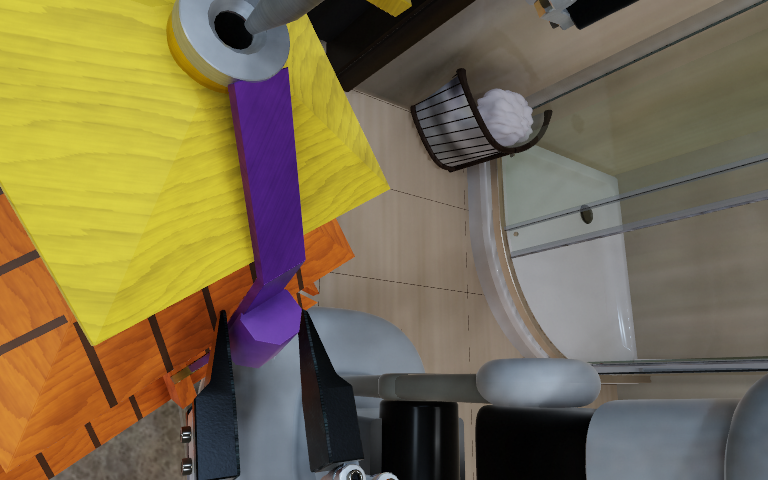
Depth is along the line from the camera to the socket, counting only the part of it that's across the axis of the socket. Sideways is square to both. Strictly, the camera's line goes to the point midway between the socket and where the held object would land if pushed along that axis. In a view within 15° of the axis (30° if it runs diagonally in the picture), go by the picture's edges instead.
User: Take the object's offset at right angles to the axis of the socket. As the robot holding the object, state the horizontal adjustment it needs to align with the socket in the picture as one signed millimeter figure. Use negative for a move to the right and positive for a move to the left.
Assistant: +3 mm
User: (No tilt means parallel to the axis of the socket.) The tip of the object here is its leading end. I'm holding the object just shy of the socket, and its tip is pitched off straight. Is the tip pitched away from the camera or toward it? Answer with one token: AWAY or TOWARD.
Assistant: TOWARD
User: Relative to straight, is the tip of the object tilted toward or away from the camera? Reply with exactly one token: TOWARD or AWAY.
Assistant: TOWARD
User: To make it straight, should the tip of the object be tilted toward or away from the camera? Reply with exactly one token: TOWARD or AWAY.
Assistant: AWAY
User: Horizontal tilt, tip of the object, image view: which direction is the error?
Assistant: Left
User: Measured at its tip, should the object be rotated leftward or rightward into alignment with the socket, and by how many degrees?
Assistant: Rightward, 10°
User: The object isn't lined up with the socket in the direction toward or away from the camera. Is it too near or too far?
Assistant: Too near
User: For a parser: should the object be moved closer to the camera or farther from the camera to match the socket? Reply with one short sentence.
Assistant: It should be moved farther from the camera.
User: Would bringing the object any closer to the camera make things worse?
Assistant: Yes
